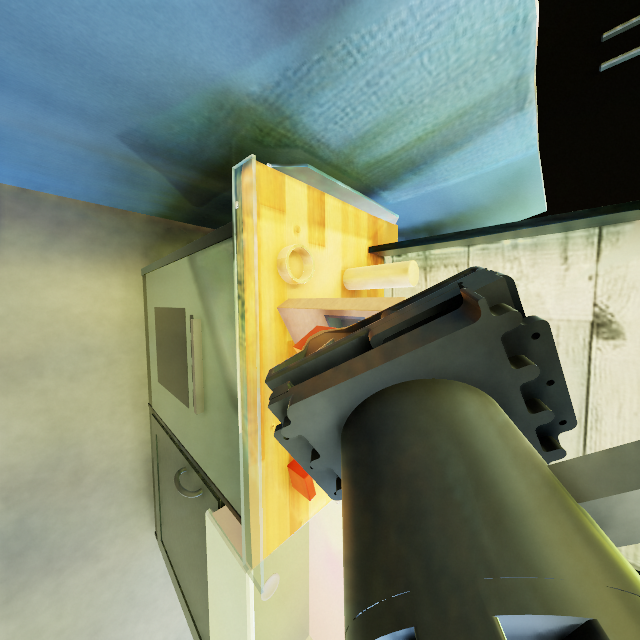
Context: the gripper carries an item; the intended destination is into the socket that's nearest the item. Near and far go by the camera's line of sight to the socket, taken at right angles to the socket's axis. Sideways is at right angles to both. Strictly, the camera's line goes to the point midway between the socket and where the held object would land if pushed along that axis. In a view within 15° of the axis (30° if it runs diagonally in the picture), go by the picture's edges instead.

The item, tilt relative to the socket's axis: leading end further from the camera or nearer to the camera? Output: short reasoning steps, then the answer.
Leading end at (335, 339)
10 mm back along its center line: (326, 348)
If it were straight, that would be at (328, 347)
The difference has a component of 1.8 px further from the camera
At about 0.68 px/mm, that's 1.8 / 0.68 = 2.6 mm
Its back end leans asin(2.6 / 10) = 15° that way, so its leading end points nearer to the camera
=> nearer

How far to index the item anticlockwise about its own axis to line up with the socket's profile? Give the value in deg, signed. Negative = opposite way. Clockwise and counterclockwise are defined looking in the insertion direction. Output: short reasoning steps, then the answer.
Across its leading end, its midline runs from (326, 326) to (344, 353)
Matched to the socket, that would run from (328, 326) to (342, 352)
So it's rolled about 11° anticlockwise
=> -11

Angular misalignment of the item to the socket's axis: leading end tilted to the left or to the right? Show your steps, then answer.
Leading end at (335, 339)
10 mm back along its center line: (326, 348)
If it were straight, that would be at (328, 347)
The difference has a component of 0.8 px to the left
At about 1.28 px/mm, that's 0.8 / 1.28 = 0.6 mm
Its back end leans asin(0.6 / 10) = 3° that way, so its leading end points to the right
=> right
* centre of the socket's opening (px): (350, 335)
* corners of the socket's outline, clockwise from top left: (327, 317), (362, 319), (374, 354), (339, 348)
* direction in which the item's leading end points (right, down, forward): [0.71, -0.61, 0.34]
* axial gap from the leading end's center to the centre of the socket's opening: 11.5 mm
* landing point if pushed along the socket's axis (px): (343, 331)
